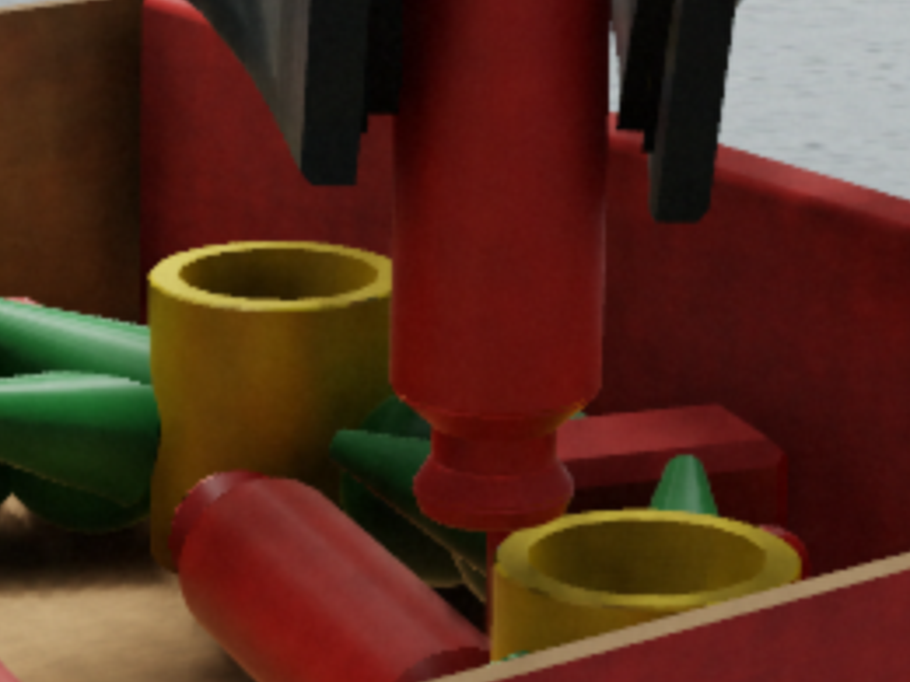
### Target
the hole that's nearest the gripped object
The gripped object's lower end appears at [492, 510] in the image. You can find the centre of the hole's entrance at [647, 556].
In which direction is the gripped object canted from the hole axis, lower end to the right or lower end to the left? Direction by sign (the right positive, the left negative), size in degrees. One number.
0
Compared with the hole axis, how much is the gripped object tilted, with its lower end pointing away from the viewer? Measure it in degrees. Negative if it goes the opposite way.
0
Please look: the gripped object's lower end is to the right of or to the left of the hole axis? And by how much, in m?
0.0120 m left
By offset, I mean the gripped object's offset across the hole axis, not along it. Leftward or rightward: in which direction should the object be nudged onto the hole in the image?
Rightward
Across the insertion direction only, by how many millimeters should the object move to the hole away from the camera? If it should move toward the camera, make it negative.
+4.5 mm
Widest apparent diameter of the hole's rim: 237 px
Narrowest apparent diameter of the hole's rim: 76 px
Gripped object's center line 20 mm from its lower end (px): [498, 258]
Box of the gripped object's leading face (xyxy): [413, 485, 572, 535]
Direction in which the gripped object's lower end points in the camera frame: [-0.05, 0.96, 0.28]
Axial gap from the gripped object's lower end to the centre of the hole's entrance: 0.0051 m
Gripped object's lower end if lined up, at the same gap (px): [649, 494]
